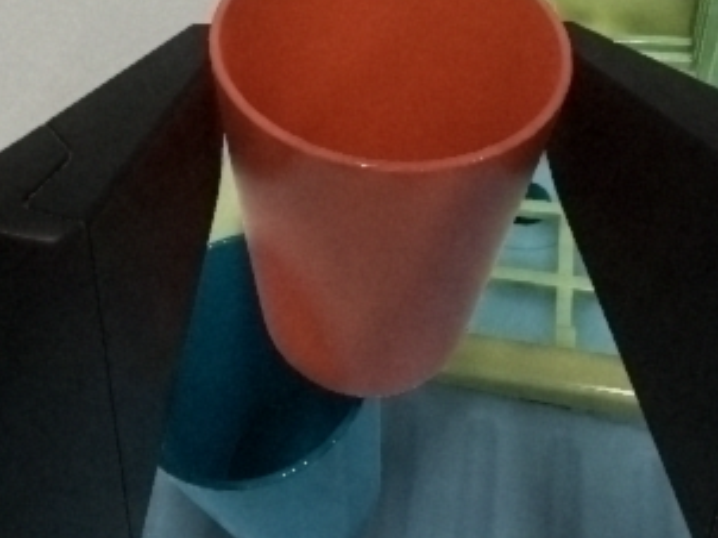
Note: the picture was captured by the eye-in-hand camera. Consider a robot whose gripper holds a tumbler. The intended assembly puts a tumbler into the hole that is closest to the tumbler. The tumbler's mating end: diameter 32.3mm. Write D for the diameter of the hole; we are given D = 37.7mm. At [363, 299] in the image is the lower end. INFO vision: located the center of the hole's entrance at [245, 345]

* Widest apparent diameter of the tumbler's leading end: 207 px
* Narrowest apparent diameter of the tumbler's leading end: 182 px
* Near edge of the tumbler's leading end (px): [403, 395]
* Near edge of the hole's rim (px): [279, 470]
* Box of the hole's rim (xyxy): [126, 237, 367, 479]
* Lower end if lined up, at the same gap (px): [237, 328]
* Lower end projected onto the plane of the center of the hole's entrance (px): [368, 317]
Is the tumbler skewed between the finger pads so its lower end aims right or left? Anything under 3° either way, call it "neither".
neither
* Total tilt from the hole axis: 11.0°
